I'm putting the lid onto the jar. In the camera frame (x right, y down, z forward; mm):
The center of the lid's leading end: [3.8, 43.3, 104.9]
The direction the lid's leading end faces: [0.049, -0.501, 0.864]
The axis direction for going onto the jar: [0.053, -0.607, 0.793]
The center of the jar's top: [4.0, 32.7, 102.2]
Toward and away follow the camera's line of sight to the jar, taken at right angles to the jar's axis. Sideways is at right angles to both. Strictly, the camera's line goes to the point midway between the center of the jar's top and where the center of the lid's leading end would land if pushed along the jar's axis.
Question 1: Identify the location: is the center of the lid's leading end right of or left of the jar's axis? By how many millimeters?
0.0 mm

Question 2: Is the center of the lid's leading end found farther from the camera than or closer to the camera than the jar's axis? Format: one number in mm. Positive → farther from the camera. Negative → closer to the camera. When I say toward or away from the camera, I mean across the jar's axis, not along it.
+10.1

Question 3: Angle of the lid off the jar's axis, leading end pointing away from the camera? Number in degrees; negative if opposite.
+7.3
